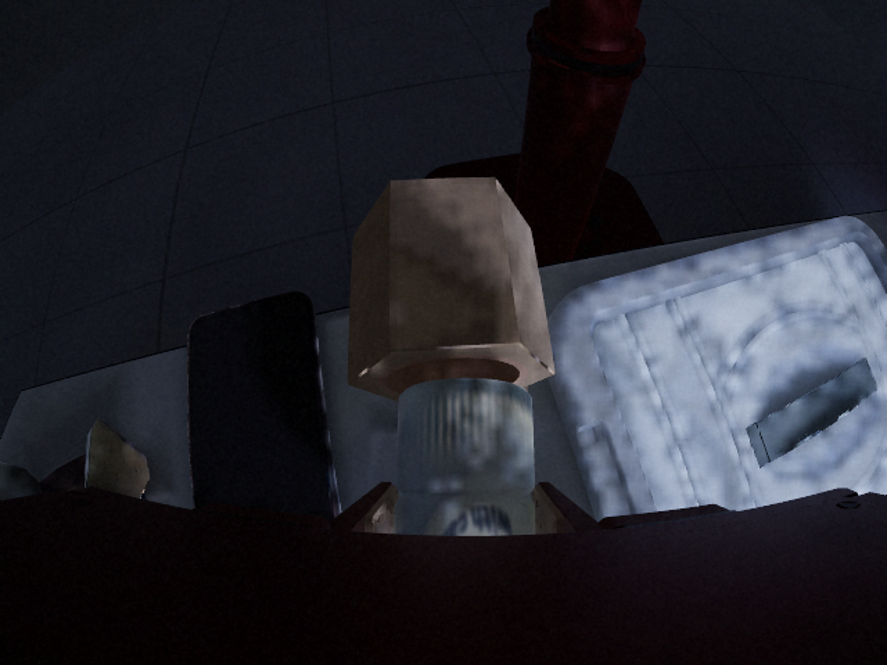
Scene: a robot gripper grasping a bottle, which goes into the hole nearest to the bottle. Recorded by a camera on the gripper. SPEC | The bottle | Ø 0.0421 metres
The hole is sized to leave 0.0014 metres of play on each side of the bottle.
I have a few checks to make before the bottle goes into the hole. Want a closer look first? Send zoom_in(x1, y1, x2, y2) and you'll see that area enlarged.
zoom_in(330, 300, 630, 600)
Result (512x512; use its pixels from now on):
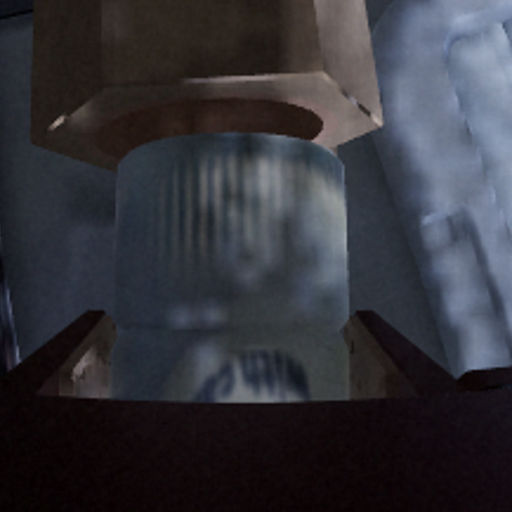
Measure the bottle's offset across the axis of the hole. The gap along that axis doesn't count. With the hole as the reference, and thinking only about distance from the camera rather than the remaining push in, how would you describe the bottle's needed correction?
Further from the camera
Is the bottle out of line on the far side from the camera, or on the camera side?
On the camera side, 4.6 mm.
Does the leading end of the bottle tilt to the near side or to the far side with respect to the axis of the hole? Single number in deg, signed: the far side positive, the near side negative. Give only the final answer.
0
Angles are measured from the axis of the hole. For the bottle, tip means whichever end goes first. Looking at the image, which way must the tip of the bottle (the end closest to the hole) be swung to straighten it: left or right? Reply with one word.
left
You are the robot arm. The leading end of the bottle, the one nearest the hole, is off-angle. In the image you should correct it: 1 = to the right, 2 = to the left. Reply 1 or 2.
2
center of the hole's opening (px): (208, 137)
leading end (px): (230, 162)
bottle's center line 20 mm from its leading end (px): (230, 268)
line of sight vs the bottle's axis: 75°
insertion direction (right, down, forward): [-0.06, -0.92, 0.39]
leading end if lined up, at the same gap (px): (210, 169)
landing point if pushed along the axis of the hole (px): (228, 129)
